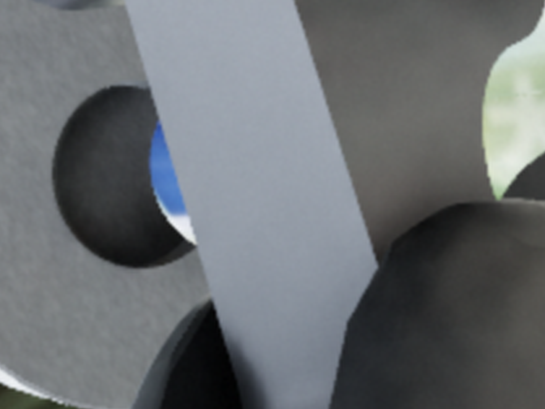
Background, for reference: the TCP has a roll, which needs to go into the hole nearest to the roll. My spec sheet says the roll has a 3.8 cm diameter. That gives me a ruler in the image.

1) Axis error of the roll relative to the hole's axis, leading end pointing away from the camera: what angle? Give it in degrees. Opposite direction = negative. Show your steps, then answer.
Leading end at (231, 162)
50 mm back along its center line: (348, 153)
If it were straight, that would be at (344, 144)
The difference has a component of 3.2 px further from the camera
At about 4.94 px/mm, that's 3.2 / 4.94 = 0.6 mm
Its back end leans asin(0.6 / 50) = 1° that way, so its leading end points nearer to the camera
=> -1
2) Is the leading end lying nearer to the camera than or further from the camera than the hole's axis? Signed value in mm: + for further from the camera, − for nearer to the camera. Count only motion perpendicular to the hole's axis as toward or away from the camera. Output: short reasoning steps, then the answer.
Leading end at (231, 162), hole at (142, 172)
Gap along the axis ≈ 5.0 mm
Pushed straight in, it lands at (222, 163)
Its miss has a component of 80.0 px further from the camera
Scale that way ≈ 4.44 px/mm
Offset = 80.0 / 4.44 = 18.0 mm
=> 18.0
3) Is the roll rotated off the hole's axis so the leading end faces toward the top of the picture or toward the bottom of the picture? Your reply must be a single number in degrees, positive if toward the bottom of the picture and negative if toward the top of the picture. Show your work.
Leading end at (231, 162)
50 mm back along its center line: (348, 153)
If it were straight, that would be at (344, 144)
The difference has a component of 9.3 px toward the bottom of the picture
At about 5.68 px/mm, that's 9.3 / 5.68 = 1.6 mm
Its back end leans asin(1.6 / 50) = 2° that way, so its leading end points toward the top of the picture
=> -2
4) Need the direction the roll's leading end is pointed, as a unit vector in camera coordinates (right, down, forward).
[-0.44, 0.16, 0.88]
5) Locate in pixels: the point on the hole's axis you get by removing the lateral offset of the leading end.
(151, 171)
